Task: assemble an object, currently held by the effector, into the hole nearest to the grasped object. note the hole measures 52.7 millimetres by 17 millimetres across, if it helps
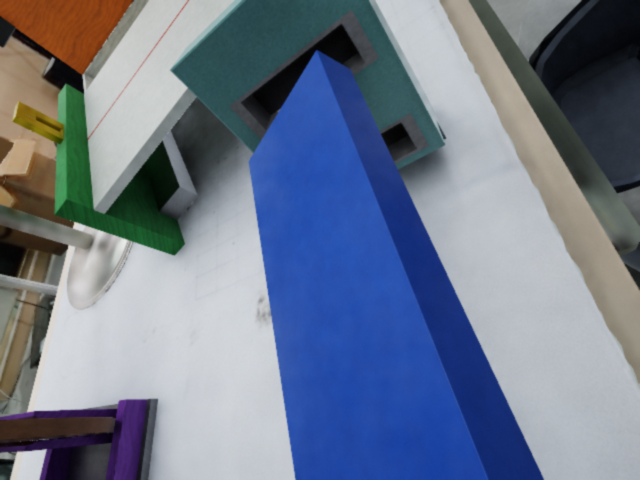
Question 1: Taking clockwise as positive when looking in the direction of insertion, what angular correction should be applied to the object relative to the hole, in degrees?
21°

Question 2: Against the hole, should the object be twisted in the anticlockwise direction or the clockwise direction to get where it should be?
clockwise

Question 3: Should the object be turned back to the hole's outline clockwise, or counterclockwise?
clockwise

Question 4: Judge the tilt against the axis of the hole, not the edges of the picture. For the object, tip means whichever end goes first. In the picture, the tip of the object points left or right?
left

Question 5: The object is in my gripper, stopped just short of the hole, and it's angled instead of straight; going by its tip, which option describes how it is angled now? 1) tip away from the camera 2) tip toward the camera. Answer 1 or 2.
2

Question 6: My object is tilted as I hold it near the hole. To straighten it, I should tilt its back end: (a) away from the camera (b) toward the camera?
b

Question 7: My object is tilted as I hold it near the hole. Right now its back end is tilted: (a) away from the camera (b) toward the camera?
a
